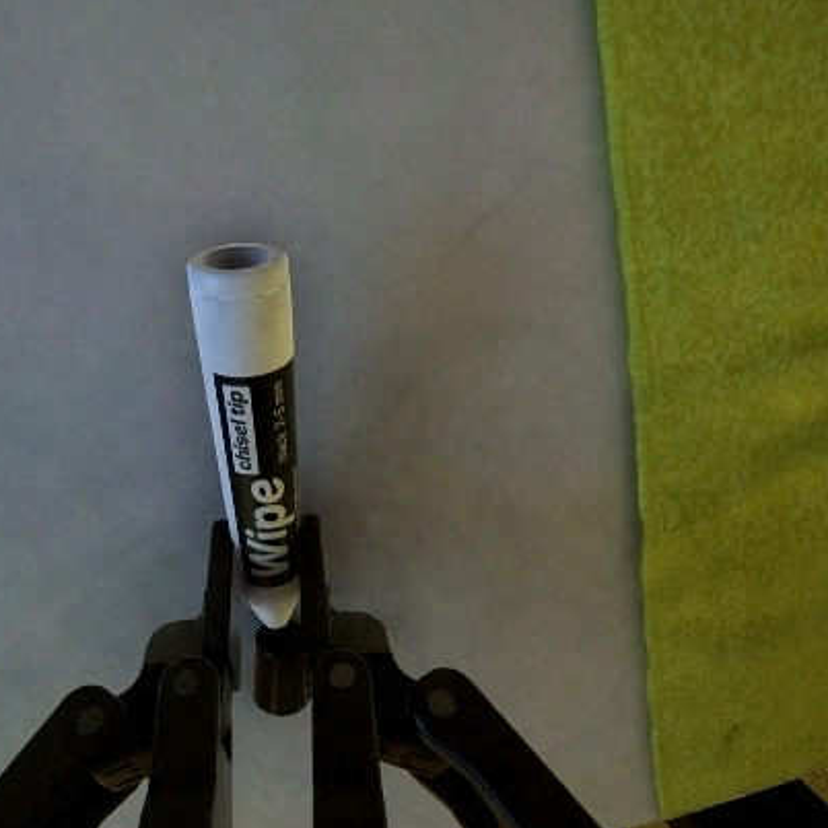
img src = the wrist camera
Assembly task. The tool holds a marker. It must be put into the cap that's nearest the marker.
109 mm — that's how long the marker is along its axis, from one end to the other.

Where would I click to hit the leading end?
[275, 616]
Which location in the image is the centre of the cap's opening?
[281, 636]
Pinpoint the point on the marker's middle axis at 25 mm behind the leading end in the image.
[269, 563]
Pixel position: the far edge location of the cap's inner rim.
[281, 619]
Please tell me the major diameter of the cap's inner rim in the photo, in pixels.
47
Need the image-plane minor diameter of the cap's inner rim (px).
34
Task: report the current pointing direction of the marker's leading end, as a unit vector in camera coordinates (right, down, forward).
[0.05, 0.80, 0.60]
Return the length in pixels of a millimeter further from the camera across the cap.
2.4
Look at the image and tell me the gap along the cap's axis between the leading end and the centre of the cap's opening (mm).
8
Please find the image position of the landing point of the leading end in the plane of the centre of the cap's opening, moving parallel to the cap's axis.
[275, 636]
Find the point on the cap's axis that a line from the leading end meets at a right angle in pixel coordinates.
[281, 616]
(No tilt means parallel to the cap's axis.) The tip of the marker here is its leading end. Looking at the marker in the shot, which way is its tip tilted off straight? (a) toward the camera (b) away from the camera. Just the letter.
b
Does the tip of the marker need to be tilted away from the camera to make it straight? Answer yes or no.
no
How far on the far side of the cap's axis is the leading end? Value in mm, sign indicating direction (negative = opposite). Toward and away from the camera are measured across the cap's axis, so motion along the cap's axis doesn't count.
0
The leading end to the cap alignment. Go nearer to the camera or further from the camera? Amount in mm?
0 mm
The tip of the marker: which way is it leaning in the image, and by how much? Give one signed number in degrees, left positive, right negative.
-3°
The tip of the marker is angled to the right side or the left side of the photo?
It is angled to the right side.
